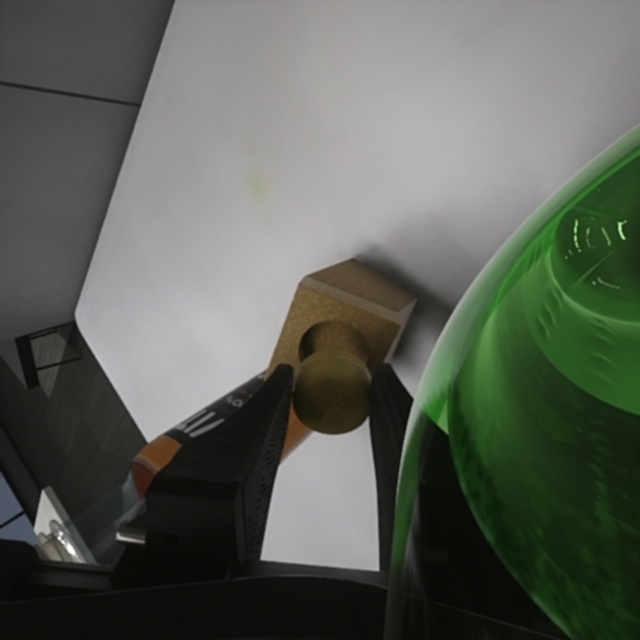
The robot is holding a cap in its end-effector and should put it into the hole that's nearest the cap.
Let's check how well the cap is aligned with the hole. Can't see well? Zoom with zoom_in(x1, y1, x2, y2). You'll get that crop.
zoom_in(260, 300, 420, 460)
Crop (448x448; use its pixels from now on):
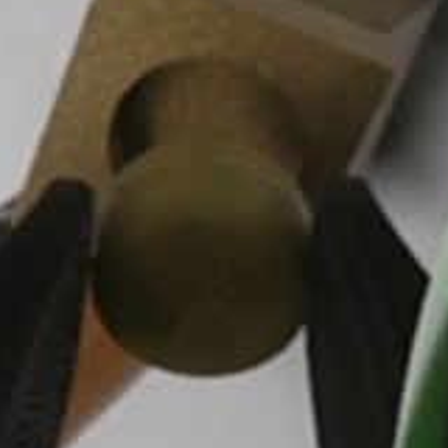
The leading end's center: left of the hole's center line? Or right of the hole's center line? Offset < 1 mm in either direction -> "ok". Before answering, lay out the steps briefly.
Leading end at [204, 225], hole at [204, 149]
Gap along the axis ≈ 27.8 mm
Pushed straight in, it lands at [216, 150]
Its miss has a component of 12.6 px right
Scale that way ≈ 5.68 px/mm
Offset = 12.6 / 5.68 = 2.2 mm
=> right
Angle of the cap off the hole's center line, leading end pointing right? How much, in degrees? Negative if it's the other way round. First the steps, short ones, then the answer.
Leading end at [204, 225]
10 mm back along its center line: [201, 270]
If it were straight, that would be at [198, 260]
The difference has a component of 5.0 px right
At about 7.15 px/mm, that's 5.0 / 7.15 = 0.7 mm
Its rear end leans asin(0.7 / 10) = 4° that way, so its leading end points left
=> -4
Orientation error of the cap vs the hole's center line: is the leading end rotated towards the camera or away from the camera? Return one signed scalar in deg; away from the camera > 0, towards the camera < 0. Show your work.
Leading end at [204, 225]
10 mm back along its center line: [201, 270]
If it were straight, that would be at [198, 260]
The difference has a component of 9.9 px away from the camera
At about 6.25 px/mm, that's 9.9 / 6.25 = 1.6 mm
Its rear end leans asin(1.6 / 10) = 9° that way, so its leading end points towards the camera
=> -9
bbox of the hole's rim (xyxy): [107, 56, 303, 236]
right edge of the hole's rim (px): [301, 167]
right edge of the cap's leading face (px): [307, 241]
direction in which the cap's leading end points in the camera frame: [0.07, -0.47, 0.88]
